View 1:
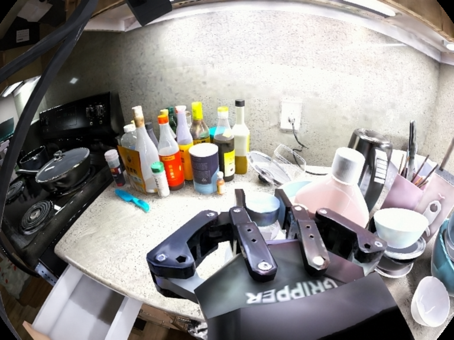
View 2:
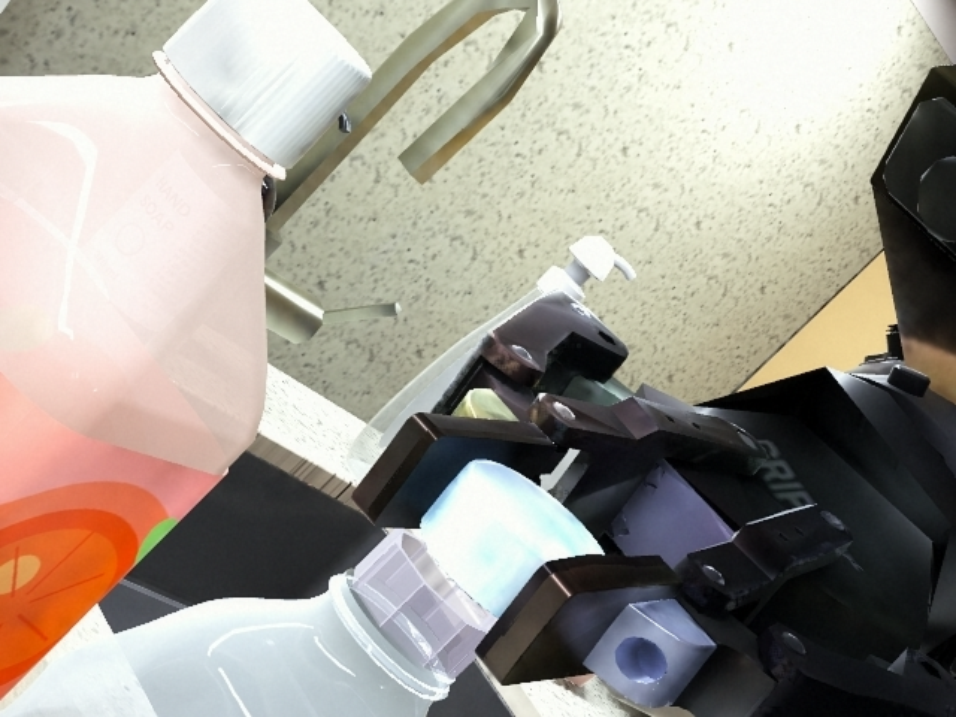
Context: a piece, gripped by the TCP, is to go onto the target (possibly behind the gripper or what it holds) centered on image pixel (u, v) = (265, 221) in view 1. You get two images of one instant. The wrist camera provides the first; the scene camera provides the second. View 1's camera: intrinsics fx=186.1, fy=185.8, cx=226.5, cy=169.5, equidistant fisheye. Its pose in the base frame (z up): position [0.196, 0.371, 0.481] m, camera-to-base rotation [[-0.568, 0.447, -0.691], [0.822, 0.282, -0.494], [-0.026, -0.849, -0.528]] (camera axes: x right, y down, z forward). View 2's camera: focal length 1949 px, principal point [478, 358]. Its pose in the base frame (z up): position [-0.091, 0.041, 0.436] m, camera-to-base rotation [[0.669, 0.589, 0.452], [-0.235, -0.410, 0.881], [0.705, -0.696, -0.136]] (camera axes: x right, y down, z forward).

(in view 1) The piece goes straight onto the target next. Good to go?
No. Tilt the piece's rear end 9 degrees toward the viewer, pivoting on its leading end. Shift the piece 6 mm to the right. Then guide it straight on.
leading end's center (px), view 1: [259, 214]
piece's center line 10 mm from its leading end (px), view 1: [260, 205]
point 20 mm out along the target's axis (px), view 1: [268, 205]
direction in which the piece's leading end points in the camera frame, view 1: [-0.02, 0.92, 0.40]
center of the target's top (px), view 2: [446, 581]
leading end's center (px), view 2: [492, 577]
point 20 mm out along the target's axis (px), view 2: [525, 504]
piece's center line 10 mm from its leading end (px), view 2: [526, 535]
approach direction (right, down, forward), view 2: [-0.70, 0.70, 0.14]
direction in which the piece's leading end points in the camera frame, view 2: [-0.61, 0.76, 0.24]
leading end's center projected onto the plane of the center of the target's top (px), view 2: [462, 605]
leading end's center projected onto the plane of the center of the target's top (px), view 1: [258, 220]
